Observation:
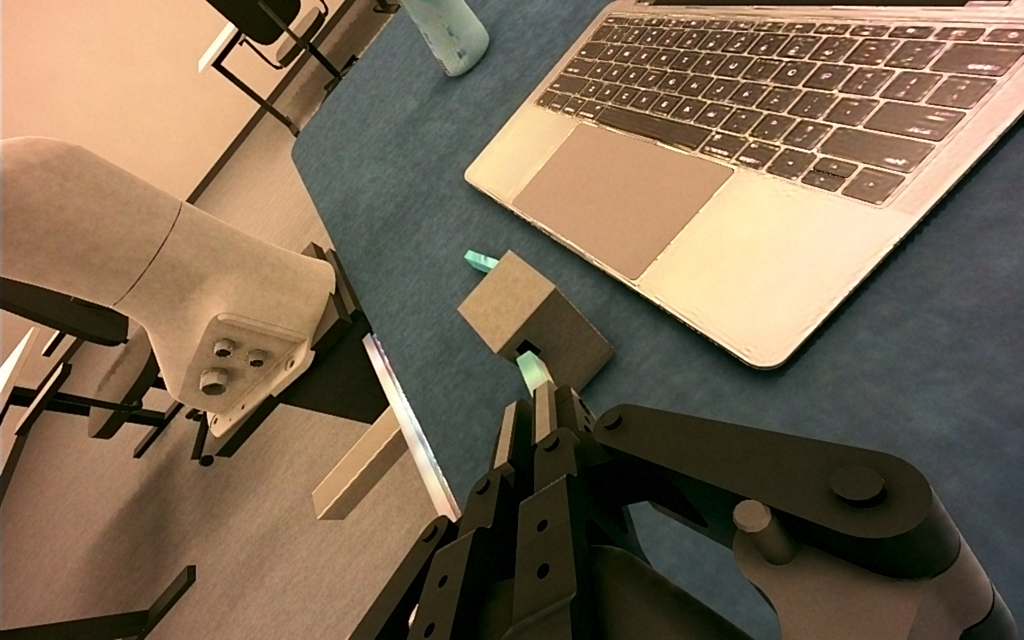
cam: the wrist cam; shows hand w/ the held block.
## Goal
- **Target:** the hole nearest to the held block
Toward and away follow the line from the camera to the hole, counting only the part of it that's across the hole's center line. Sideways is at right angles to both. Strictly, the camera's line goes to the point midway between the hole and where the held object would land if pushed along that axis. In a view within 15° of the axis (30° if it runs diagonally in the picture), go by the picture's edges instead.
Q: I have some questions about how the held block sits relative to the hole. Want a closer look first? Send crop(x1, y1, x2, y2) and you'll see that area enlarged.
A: crop(470, 300, 570, 400)
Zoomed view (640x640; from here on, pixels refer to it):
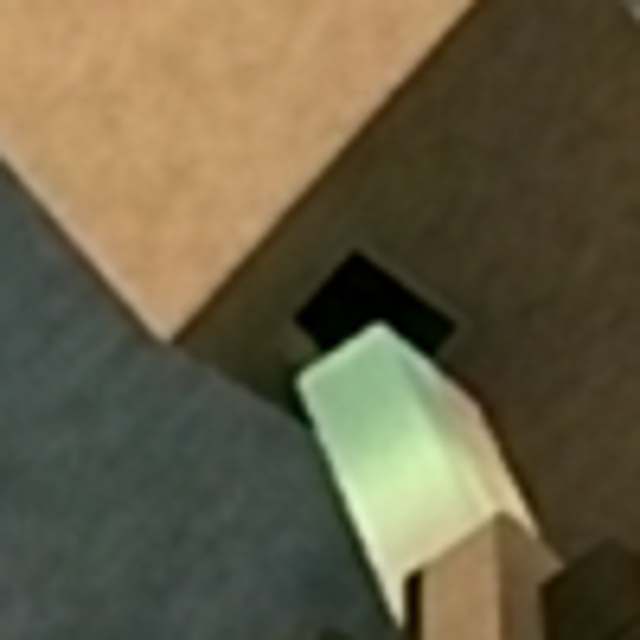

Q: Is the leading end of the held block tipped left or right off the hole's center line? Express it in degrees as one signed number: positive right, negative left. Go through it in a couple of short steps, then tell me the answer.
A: Leading end at (386, 389)
10 mm back along its center line: (435, 499)
If it were straight, that would be at (469, 477)
The difference has a component of 39.2 px left
At about 14.66 px/mm, that's 39.2 / 14.66 = 2.7 mm
Its tail end leans asin(2.7 / 10) = 16° that way, so its leading end points right
Answer: +16

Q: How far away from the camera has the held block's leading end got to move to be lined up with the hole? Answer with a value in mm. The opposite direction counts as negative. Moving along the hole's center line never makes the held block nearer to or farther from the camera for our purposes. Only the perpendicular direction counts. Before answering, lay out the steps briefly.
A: Leading end at (386, 389), hole at (367, 334)
Gap along the axis ≈ 5.3 mm
Pushed straight in, it lands at (344, 344)
Its miss has a component of 8.4 px closer to the camera
Scale that way ≈ 8.06 px/mm
Offset = 8.4 / 8.06 = 1.0 mm
Answer: +1.0

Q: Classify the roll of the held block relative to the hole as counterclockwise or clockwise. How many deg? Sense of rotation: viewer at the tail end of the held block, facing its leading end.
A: 3° clockwise

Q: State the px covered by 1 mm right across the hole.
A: 13.8
